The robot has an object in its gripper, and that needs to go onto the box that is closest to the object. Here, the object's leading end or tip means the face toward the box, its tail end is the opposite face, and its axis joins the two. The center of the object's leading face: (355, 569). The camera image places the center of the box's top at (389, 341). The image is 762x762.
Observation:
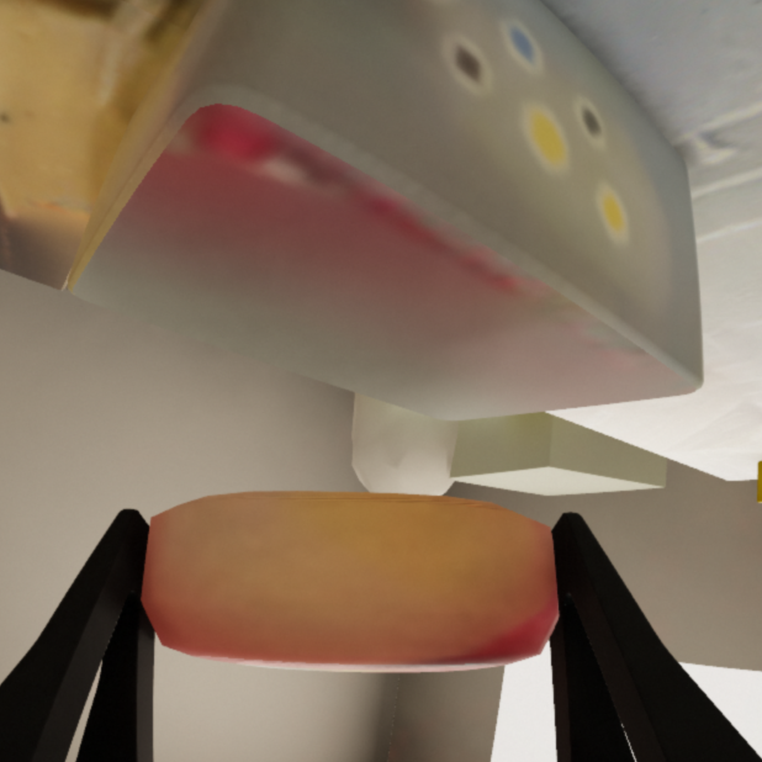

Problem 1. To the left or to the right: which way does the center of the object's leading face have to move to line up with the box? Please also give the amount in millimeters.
Right, 0.5 mm
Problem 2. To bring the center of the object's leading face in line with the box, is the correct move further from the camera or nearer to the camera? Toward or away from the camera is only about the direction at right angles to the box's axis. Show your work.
Leading end at (355, 569), box at (389, 341)
Gap along the axis ≈ 55.0 mm
Pushed straight on, it lands at (382, 378)
Its miss has a component of 37.1 px further from the camera
Scale that way ≈ 1.11 px/mm
Offset = 37.1 / 1.11 = 33.4 mm
Answer: Nearer
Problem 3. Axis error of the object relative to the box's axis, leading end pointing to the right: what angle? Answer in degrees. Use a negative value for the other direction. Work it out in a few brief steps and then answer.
Leading end at (355, 569)
20 mm back along its center line: (354, 640)
If it were straight, that would be at (346, 638)
The difference has a component of 8.3 px to the right
At about 3.69 px/mm, that's 8.3 / 3.69 = 2.2 mm
Its tail end leans asin(2.2 / 20) = 6° that way, so its leading end points to the left
Answer: -6
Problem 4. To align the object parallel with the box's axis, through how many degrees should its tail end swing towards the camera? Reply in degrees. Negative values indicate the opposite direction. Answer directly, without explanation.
-14
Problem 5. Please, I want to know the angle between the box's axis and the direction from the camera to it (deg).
71°
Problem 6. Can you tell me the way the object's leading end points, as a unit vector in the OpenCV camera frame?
[-0.01, -0.87, 0.50]
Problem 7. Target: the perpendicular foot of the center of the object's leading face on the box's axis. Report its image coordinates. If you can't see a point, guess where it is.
(356, 578)
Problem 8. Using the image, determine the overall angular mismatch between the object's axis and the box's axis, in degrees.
16°
